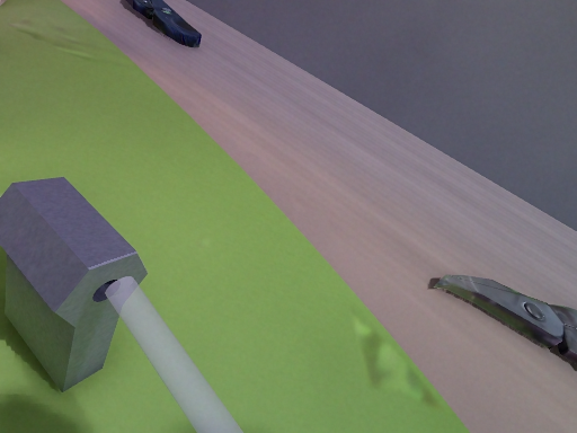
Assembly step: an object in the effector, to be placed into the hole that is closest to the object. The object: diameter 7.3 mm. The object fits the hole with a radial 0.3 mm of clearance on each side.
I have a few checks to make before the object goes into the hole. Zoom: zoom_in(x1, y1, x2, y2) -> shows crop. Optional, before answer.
zoom_in(80, 210, 270, 400)
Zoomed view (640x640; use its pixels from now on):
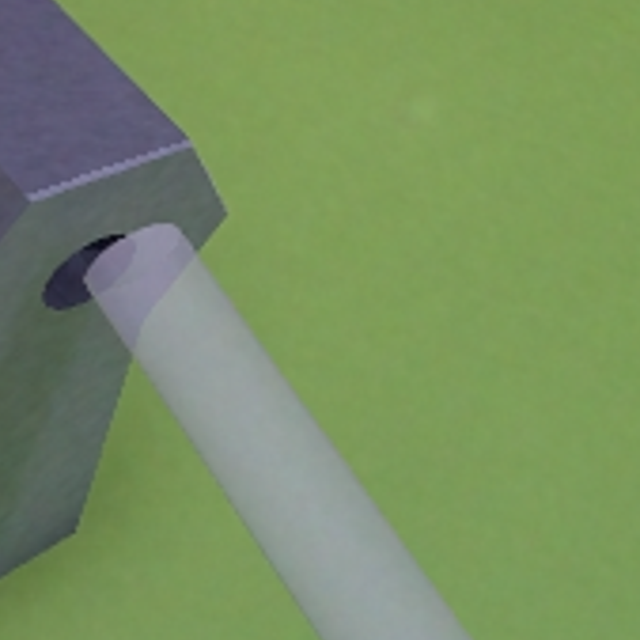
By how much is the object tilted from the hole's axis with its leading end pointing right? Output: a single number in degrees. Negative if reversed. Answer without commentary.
6
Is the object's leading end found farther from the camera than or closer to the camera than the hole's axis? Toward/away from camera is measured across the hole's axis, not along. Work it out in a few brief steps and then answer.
Leading end at (133, 257), hole at (90, 271)
Gap along the axis ≈ 5.7 mm
Pushed straight in, it lands at (89, 209)
Its miss has a component of 51.1 px closer to the camera
Scale that way ≈ 6.51 px/mm
Offset = 51.1 / 6.51 = 7.8 mm
Final answer: Closer
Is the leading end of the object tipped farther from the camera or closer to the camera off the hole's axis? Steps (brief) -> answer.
If it were straight, the object would be seen about 61° from end-on
It's seen about 64° from end-on
Its back end leans 64 - 61 = 3° farther from the camera, so its leading end points closer to the camera
Final answer: Closer
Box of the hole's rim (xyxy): [42, 234, 135, 309]
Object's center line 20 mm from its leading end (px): (277, 467)
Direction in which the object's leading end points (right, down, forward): [-0.67, -0.68, 0.31]
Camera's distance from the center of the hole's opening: 10.9 cm
